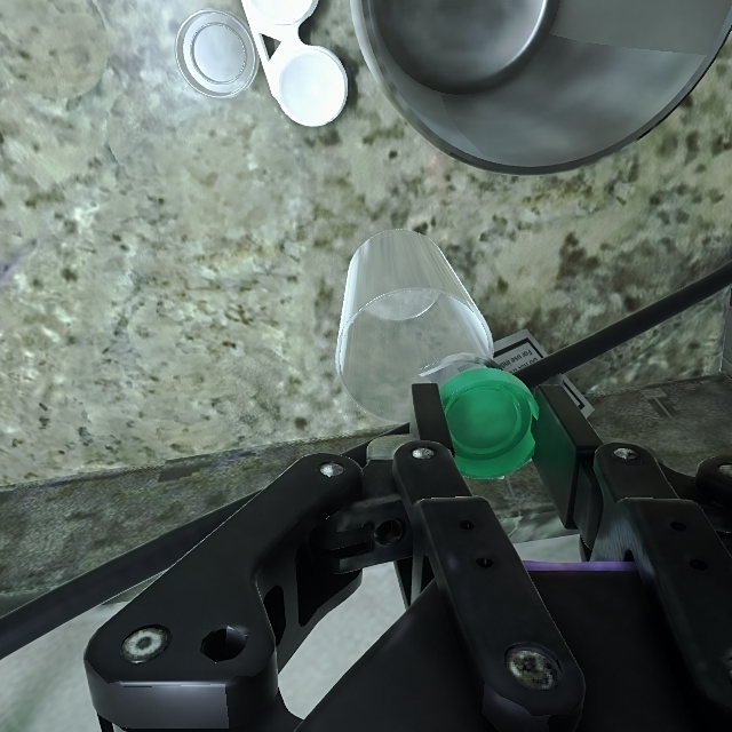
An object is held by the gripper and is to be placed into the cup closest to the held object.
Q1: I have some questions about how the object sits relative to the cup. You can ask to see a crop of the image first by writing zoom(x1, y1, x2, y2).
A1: zoom(280, 150, 700, 570)
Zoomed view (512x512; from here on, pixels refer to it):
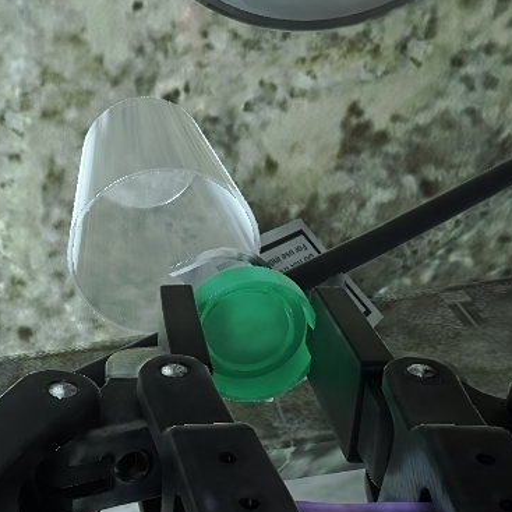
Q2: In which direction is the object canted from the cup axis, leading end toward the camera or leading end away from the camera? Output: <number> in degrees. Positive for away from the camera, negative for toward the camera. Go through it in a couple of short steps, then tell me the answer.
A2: If it were straight, the object would be seen about 36° from end-on
It's seen about 28° from end-on
Its back end leans 36 - 28 = 8° toward the camera, so its leading end points away from the camera
=> 8
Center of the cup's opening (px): (164, 256)
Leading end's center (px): (245, 324)
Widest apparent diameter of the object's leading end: 132 px
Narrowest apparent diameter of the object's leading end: 115 px
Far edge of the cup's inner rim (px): (185, 329)
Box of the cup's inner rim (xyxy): [73, 172, 254, 331]
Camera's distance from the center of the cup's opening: 20.5 cm
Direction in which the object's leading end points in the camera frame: [0.02, -0.37, 0.93]
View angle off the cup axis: 30 degrees
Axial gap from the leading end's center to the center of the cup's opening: 35.6 mm
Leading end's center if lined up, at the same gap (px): (179, 331)
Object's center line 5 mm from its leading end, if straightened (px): (249, 337)
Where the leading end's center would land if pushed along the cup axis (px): (219, 251)
